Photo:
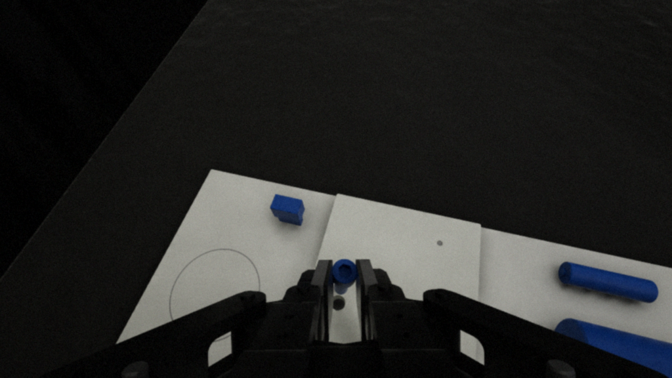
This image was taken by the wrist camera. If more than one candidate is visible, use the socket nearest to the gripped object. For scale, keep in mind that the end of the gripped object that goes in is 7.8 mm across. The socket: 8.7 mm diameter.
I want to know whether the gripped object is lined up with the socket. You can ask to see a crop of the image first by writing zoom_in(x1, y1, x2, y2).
zoom_in(290, 250, 390, 350)
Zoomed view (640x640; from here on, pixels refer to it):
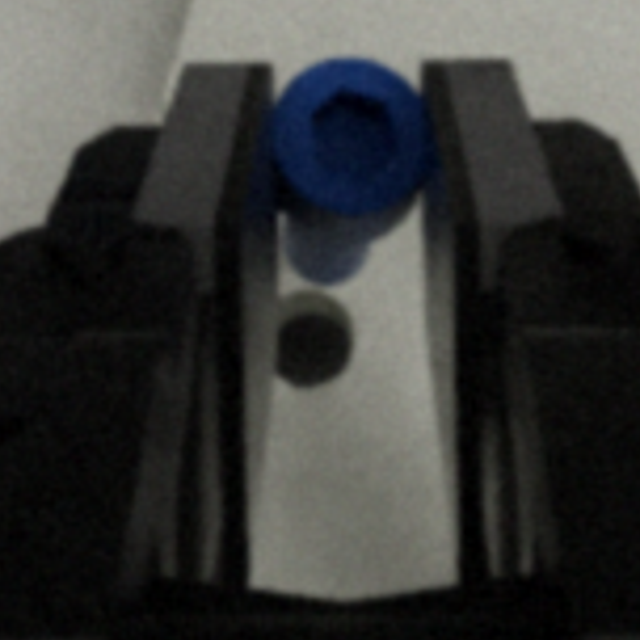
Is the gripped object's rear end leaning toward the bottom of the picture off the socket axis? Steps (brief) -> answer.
Bottom at (325, 241)
20 mm back along its center line: (344, 163)
If it were straight, that would be at (318, 187)
The difference has a component of 24.2 px toward the top of the picture
At about 13.06 px/mm, that's 24.2 / 13.06 = 1.9 mm
Its rear end leans asin(1.9 / 20) = 5° that way, so its bottom points toward the bottom of the picture
Answer: No
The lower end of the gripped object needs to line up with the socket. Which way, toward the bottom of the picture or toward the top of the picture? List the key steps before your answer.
Bottom at (325, 241), socket at (306, 337)
Gap along the axis ≈ 26.6 mm
Pushed straight in, it lands at (333, 298)
Its miss has a component of 38.8 px toward the top of the picture
Scale that way ≈ 10.75 px/mm
Offset = 38.8 / 10.75 = 3.6 mm
Answer: Down
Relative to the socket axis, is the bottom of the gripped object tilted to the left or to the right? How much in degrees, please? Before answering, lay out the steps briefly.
Bottom at (325, 241)
20 mm back along its center line: (344, 163)
If it were straight, that would be at (318, 187)
The difference has a component of 26.6 px to the right
At about 12.89 px/mm, that's 26.6 / 12.89 = 2.1 mm
Its rear end leans asin(2.1 / 20) = 6° that way, so its bottom points to the left
Answer: 6° left
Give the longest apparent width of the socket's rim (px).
96
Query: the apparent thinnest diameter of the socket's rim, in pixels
90
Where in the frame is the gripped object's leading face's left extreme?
(280, 240)
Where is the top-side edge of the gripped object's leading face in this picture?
(325, 196)
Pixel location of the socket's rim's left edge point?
(261, 338)
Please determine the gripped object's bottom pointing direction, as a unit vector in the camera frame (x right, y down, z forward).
[-0.06, 0.57, 0.82]
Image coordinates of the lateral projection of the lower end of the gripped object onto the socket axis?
(295, 285)
